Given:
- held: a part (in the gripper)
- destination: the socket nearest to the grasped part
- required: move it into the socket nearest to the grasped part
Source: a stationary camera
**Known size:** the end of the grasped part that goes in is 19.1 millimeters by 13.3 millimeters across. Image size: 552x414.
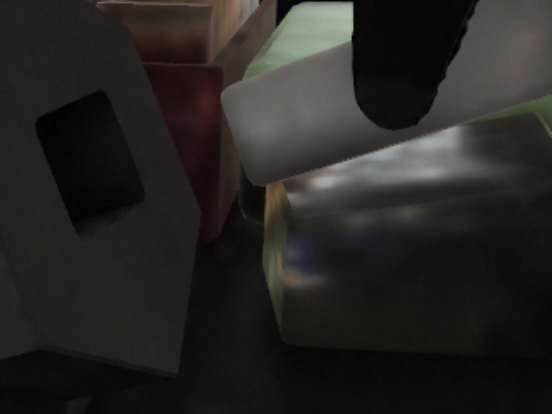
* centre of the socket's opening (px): (93, 161)
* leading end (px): (249, 137)
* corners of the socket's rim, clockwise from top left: (31, 120), (104, 87), (148, 197), (81, 246)
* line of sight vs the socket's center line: 62°
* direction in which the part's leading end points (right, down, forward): [-0.79, 0.33, 0.52]
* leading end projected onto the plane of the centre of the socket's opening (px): (120, 179)
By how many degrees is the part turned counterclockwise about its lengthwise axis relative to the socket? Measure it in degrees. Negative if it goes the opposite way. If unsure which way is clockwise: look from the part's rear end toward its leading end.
-10
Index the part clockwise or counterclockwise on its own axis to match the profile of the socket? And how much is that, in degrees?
counterclockwise, 10°
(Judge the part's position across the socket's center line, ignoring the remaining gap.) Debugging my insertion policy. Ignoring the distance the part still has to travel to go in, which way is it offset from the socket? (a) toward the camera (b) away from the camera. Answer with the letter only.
b
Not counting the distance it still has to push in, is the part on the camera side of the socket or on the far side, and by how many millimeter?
On the far side, 6 mm.
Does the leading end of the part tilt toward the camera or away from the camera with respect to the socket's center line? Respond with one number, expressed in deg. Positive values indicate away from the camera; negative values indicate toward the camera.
0
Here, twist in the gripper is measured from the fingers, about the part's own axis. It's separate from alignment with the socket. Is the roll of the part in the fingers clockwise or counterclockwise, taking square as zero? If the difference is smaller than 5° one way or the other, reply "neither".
clockwise
